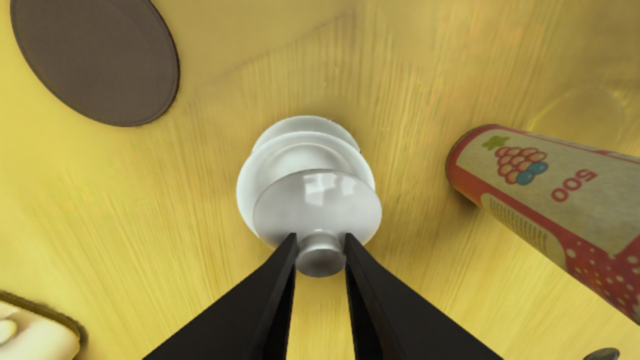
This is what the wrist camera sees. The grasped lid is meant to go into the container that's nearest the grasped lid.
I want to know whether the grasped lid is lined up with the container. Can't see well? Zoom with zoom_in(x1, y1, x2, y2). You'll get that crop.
zoom_in(190, 50, 470, 330)
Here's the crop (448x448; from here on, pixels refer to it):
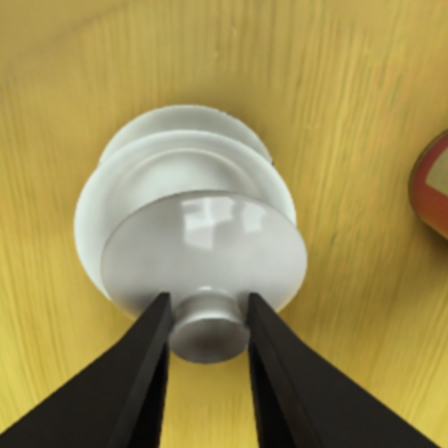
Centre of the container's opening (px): (186, 240)
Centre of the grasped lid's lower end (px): (204, 272)
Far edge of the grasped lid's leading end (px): (206, 332)
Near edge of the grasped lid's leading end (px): (202, 187)
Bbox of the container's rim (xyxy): [82, 138, 289, 320]
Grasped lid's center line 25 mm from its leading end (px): (208, 331)
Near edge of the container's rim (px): (180, 137)
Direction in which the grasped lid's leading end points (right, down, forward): [-0.06, -0.59, 0.80]
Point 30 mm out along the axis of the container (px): (187, 286)
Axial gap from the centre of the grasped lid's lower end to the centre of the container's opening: 15 mm
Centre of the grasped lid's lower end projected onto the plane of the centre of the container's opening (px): (203, 251)
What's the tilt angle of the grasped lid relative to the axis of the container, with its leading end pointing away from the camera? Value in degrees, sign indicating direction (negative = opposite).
-12
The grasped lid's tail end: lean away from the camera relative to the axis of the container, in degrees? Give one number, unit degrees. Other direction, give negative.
12
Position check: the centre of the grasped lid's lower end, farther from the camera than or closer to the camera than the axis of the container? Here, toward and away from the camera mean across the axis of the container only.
Farther
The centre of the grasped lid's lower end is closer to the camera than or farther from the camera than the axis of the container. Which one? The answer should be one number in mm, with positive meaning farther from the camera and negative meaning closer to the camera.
6
